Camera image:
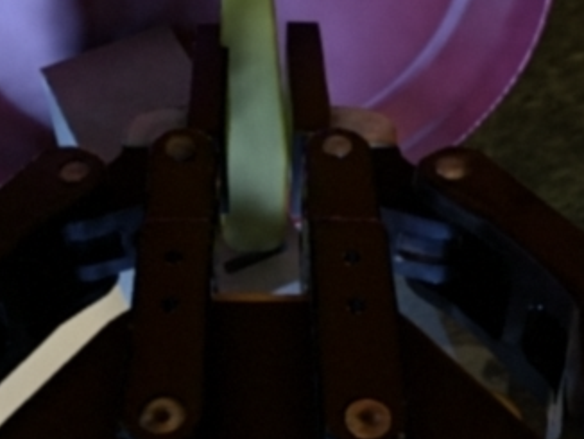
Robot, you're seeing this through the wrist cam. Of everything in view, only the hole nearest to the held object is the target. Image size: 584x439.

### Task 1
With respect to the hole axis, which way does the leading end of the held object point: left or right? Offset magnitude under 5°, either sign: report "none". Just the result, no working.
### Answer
none
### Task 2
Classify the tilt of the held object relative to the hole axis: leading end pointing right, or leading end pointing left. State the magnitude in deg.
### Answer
left, 1°
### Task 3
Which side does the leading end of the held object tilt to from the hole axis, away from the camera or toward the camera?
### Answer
toward
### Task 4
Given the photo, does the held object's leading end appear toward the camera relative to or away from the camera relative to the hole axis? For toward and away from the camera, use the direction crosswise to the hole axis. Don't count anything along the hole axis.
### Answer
away
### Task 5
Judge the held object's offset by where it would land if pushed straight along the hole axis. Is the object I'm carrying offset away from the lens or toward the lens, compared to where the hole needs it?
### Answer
It's offset away from the lens.
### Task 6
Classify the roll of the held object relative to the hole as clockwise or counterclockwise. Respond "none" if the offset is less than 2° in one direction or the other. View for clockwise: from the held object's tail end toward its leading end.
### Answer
clockwise
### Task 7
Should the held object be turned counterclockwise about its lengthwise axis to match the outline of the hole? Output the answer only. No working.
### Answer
yes
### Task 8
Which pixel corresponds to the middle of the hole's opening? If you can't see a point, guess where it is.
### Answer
(255, 256)
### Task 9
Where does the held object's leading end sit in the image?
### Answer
(254, 248)
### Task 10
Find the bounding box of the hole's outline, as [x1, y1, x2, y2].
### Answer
[221, 237, 290, 275]
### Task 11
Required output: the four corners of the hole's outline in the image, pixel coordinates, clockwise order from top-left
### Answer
(221, 263), (283, 237), (290, 249), (228, 275)
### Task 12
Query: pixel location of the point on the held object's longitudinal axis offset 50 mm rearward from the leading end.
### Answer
(252, 90)
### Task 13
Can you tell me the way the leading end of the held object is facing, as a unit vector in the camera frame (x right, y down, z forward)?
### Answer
[0.05, 0.76, 0.64]
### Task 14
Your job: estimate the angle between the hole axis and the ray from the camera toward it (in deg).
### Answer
34°
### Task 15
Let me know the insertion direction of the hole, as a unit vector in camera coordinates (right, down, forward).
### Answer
[0.06, 0.68, 0.73]
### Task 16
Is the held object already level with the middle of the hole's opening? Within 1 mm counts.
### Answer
yes
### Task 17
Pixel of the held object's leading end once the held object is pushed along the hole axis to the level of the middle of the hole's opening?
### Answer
(254, 250)
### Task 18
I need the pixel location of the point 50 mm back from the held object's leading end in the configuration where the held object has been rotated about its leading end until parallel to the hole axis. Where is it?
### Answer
(249, 110)
